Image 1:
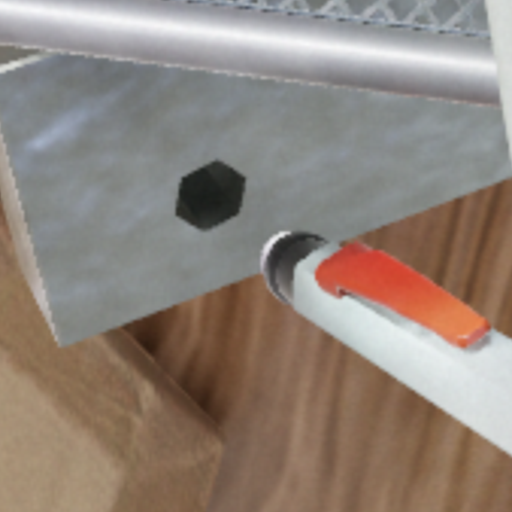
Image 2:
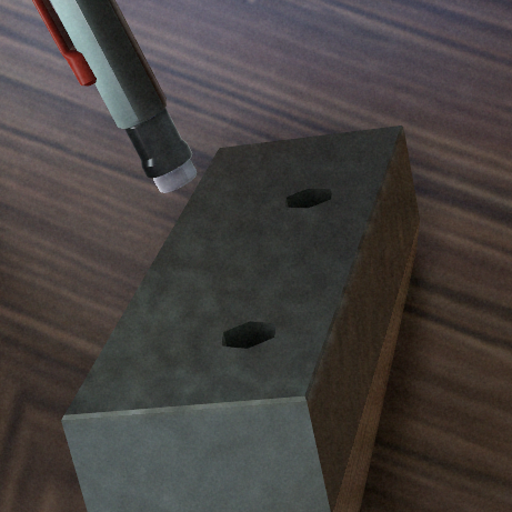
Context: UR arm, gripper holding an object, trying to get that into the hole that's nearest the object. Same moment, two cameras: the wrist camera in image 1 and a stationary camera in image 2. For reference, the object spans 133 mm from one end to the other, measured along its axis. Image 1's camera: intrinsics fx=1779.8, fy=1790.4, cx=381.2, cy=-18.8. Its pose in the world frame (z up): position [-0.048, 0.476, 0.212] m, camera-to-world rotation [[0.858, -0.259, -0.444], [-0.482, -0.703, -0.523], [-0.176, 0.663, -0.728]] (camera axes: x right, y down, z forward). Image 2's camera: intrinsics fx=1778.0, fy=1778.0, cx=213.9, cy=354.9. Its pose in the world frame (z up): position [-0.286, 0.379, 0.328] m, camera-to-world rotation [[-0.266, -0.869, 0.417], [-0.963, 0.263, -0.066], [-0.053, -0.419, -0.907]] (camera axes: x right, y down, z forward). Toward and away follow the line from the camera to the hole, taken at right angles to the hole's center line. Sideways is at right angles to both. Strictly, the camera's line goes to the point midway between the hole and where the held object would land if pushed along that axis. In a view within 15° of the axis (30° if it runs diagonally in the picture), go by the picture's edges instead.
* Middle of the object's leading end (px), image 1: (286, 259)
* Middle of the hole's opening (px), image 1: (210, 196)
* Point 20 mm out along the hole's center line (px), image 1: (269, 276)
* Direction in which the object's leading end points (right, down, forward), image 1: [-0.40, -0.07, 0.91]
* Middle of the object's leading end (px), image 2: (179, 184)
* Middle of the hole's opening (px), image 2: (248, 334)
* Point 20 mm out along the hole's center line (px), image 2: (222, 218)
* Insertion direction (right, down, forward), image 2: [0.21, 0.88, 0.43]
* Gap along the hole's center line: 26.2 mm
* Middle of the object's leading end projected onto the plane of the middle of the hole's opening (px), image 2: (215, 335)
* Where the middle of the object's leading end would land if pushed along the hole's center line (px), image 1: (207, 155)

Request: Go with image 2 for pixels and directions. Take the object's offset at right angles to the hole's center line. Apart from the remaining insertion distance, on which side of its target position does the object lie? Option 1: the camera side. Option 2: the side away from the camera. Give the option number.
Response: 2

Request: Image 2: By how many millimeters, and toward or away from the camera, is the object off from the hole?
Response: 2.3 mm away from the camera.

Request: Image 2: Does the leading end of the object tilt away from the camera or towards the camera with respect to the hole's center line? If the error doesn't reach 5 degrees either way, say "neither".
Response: Towards

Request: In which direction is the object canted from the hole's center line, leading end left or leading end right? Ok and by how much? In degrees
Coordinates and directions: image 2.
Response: 14 degrees right

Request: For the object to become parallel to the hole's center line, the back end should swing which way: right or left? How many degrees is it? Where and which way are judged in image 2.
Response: 14 degrees right

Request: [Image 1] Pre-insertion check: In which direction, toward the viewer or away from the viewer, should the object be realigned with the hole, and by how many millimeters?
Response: Away from the viewer, 5.0 mm
